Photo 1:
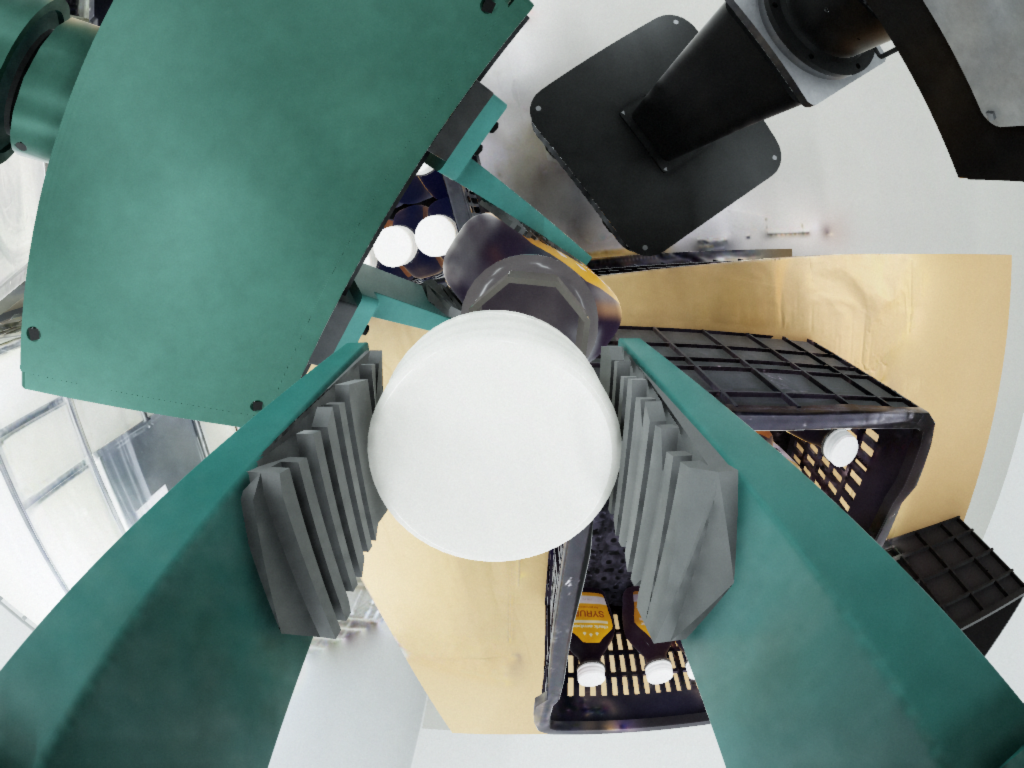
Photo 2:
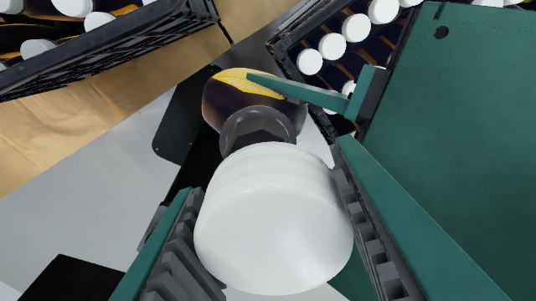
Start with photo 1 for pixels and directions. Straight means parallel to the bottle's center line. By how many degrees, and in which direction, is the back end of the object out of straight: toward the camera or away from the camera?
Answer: 2.2°, toward the camera
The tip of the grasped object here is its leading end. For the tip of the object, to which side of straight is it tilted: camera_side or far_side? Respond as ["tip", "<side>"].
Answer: ["tip", "far_side"]
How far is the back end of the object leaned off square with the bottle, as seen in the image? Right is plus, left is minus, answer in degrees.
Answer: 6.0°
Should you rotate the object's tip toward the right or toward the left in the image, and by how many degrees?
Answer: Toward the right, 6.0°
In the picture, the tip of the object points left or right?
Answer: left
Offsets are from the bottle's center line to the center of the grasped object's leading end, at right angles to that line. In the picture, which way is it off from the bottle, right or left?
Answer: left
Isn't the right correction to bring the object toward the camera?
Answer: Yes
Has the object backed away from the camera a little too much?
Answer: Yes
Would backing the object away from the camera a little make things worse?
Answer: Yes
